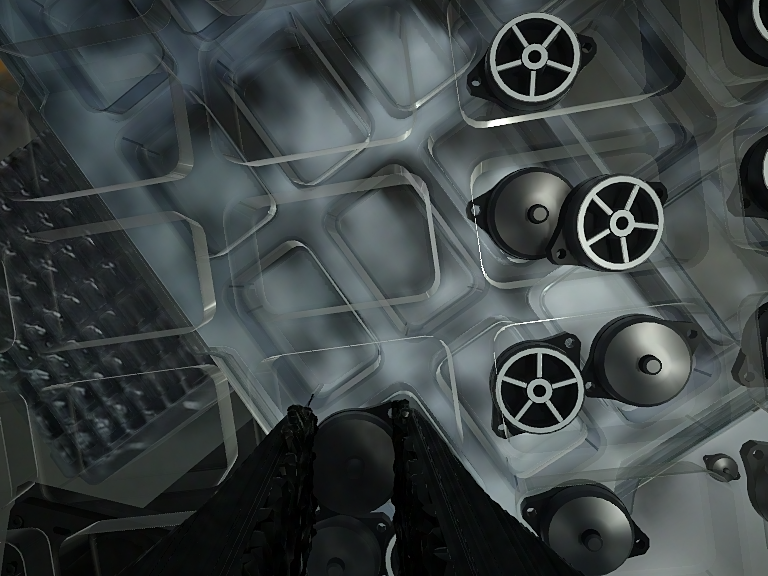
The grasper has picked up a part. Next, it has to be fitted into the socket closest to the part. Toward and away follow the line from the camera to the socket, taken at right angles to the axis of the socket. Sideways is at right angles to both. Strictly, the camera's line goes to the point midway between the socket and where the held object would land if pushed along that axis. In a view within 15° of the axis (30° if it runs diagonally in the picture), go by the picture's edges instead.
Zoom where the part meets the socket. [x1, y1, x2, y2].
[200, 166, 610, 576]
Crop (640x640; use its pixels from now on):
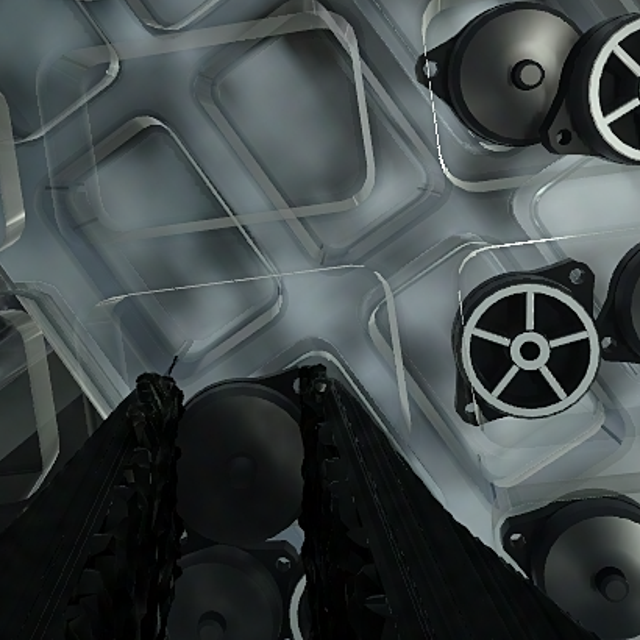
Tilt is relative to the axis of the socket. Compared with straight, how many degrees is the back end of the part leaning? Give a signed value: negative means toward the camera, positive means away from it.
-10°
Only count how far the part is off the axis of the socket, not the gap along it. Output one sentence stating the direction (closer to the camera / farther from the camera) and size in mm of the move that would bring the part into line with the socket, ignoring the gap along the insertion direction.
Move it 7 mm closer to the camera.
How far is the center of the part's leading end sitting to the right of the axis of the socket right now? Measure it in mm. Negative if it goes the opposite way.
4
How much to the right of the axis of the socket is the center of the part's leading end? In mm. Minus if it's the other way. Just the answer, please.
4
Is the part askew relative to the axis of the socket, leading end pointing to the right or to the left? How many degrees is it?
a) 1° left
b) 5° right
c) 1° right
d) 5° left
d
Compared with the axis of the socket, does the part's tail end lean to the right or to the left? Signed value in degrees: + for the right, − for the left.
5
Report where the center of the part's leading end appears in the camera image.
(240, 455)
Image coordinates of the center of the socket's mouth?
(243, 381)
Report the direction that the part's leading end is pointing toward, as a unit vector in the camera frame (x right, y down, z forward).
[-0.06, 0.09, 0.99]
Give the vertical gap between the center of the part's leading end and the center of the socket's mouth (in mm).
5
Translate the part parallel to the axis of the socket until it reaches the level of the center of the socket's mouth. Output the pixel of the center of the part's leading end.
(246, 441)
